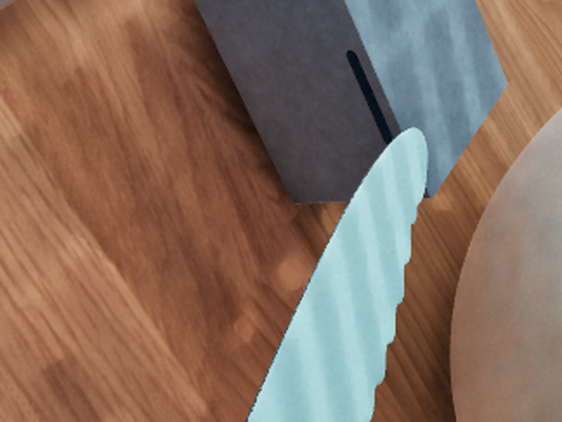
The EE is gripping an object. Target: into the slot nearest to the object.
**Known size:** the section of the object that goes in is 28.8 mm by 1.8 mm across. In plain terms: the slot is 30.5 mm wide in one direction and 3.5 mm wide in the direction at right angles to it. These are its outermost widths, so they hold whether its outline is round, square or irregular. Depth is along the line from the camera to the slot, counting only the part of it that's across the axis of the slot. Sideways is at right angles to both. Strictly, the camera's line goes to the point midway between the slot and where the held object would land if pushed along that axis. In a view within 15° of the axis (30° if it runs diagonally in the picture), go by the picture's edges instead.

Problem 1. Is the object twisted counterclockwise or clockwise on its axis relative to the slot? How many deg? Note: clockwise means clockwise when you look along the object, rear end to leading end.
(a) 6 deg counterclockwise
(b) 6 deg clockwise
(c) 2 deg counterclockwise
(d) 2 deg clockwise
b
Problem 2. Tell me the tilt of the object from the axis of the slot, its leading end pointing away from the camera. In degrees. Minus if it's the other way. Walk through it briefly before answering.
Leading end at [423, 140]
50 mm back along its center line: [371, 258]
If it were straight, that would be at [326, 274]
The difference has a component of 33.6 px towards the camera
At about 2.85 px/mm, that's 33.6 / 2.85 = 11.8 mm
Its rear end leans asin(11.8 / 50) = 14° that way, so its leading end points away from the camera
Answer: 14
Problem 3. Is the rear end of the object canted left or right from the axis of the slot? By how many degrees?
Right, 6 deg
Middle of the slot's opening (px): [370, 98]
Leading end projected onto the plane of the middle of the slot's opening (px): [429, 132]
